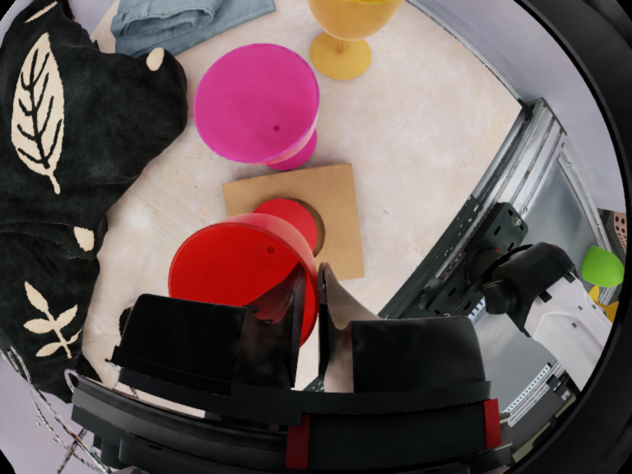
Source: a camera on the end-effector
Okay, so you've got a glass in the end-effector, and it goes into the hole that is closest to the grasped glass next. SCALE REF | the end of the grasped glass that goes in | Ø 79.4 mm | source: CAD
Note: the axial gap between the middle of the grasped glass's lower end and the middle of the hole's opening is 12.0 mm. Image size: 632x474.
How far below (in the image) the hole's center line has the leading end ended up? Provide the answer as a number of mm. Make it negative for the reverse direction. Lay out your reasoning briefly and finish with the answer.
Leading end at (281, 234), hole at (289, 233)
Gap along the axis ≈ 12.0 mm
Pushed straight in, it lands at (282, 232)
Its miss has a component of 1.1 px toward the top of the picture
Scale that way ≈ 0.86 px/mm
Offset = 1.1 / 0.86 = 1.3 mm
Answer: -1.3
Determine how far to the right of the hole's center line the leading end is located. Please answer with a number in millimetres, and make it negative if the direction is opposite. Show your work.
Leading end at (281, 234), hole at (289, 233)
Gap along the axis ≈ 12.0 mm
Pushed straight in, it lands at (282, 232)
Its miss has a component of 6.8 px left
Scale that way ≈ 0.87 px/mm
Offset = 6.8 / 0.87 = 7.8 mm
Answer: -7.8
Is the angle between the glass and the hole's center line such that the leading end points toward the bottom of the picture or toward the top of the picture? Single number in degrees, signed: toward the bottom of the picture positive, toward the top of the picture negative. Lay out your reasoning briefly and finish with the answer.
Leading end at (281, 234)
50 mm back along its center line: (273, 246)
If it were straight, that would be at (274, 246)
The difference has a component of 0.1 px toward the bottom of the picture
At about 1.06 px/mm, that's 0.1 / 1.06 = 0.1 mm
Its back end leans asin(0.1 / 50) = 0° that way
Answer: 0
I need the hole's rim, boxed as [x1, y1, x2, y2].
[254, 197, 325, 267]
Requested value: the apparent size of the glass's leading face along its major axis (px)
72
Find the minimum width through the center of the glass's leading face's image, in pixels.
69
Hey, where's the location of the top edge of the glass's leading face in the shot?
(280, 198)
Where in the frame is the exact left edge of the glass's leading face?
(246, 234)
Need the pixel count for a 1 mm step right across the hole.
0.9
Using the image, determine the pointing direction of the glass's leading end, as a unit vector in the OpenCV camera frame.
[0.01, -0.22, 0.98]
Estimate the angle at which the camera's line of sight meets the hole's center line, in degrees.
13
